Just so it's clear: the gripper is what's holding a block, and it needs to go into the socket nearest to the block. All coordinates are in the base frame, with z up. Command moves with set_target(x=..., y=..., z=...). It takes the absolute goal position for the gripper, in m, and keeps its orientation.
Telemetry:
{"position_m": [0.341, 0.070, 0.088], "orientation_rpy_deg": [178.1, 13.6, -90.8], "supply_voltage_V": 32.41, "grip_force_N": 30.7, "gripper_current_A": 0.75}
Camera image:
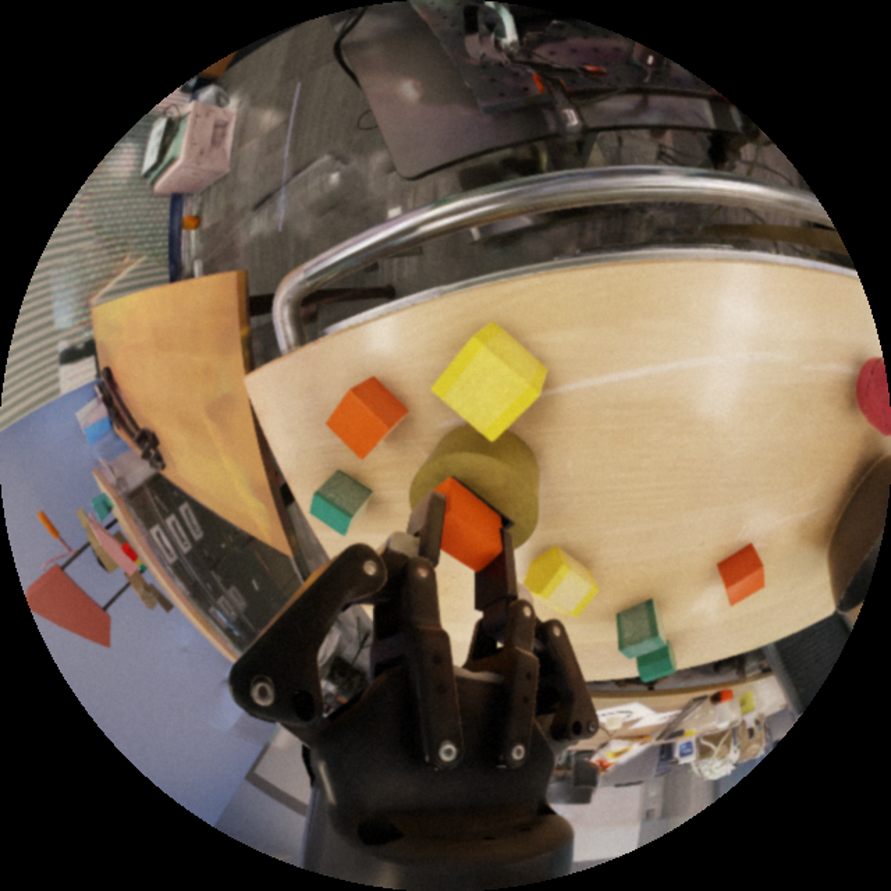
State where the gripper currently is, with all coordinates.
[0.341, 0.070, 0.088]
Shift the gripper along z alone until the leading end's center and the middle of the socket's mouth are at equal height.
set_target(x=0.341, y=0.070, z=0.083)
